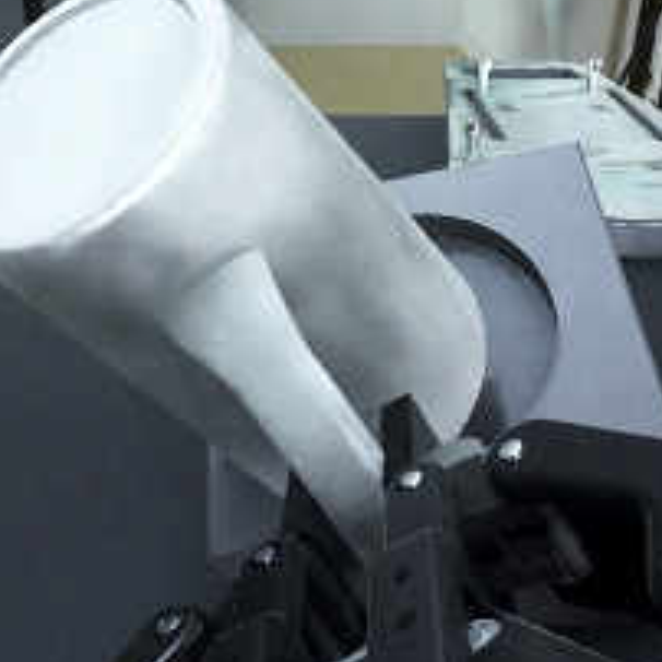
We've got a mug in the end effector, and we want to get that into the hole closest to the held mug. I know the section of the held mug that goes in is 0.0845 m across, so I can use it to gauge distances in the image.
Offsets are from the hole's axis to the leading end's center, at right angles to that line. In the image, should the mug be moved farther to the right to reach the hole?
Yes
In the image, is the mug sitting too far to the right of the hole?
No
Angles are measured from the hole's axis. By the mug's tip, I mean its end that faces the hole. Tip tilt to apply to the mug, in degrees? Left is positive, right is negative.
+13°
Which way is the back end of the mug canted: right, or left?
It's canted left.
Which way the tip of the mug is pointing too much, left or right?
It points too much to the right.
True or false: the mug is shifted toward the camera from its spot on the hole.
True
